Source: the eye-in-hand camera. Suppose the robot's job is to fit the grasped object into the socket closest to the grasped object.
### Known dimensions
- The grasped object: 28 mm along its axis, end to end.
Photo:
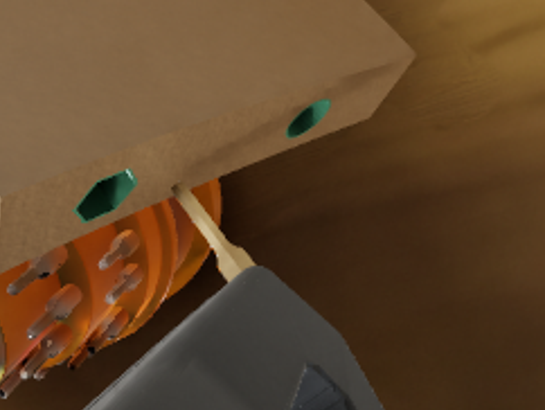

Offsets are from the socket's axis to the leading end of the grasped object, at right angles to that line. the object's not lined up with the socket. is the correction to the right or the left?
to the left
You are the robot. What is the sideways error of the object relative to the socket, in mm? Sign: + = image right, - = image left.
+6.9 mm
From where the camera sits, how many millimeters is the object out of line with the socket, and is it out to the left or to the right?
6.9 mm, to the right
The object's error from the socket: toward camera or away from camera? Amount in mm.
Away from camera, 7.2 mm.
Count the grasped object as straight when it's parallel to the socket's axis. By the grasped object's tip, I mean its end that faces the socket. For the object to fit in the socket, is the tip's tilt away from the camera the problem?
No
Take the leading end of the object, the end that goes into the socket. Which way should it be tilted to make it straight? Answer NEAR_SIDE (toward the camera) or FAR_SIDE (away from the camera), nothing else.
FAR_SIDE
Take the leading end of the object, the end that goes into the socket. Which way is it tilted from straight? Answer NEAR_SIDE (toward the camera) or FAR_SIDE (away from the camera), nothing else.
NEAR_SIDE
